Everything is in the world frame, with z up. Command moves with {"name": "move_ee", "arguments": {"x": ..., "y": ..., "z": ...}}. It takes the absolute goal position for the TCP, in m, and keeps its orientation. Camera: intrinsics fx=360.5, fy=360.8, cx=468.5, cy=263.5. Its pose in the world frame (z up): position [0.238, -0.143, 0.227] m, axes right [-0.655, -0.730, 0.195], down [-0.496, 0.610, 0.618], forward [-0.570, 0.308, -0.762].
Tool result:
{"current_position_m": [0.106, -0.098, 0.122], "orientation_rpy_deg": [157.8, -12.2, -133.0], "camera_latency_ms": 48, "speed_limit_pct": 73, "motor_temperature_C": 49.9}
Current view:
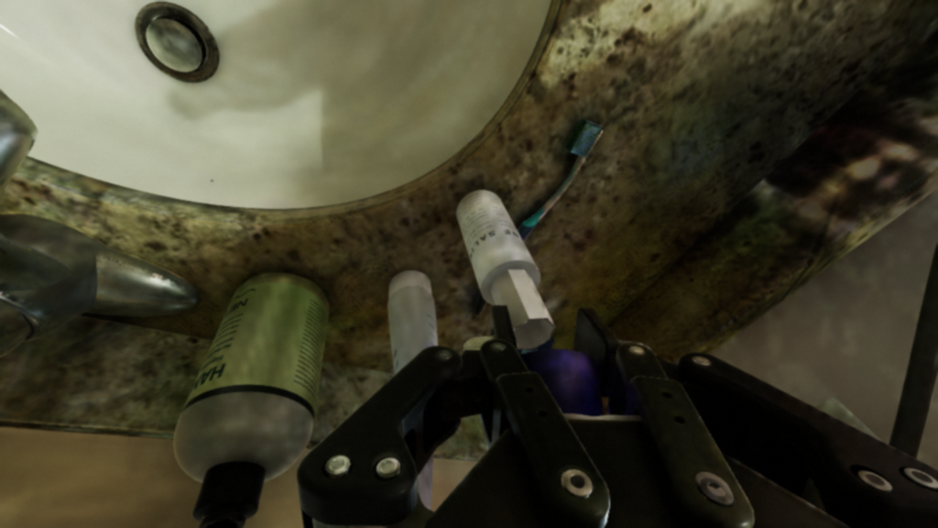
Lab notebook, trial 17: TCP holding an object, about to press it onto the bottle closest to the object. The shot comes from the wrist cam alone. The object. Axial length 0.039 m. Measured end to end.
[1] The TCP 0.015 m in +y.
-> {"name": "move_ee", "arguments": {"x": 0.106, "y": -0.083, "z": 0.122}}
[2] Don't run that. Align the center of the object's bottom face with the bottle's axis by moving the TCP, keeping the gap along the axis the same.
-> {"name": "move_ee", "arguments": {"x": 0.095, "y": -0.092, "z": 0.122}}
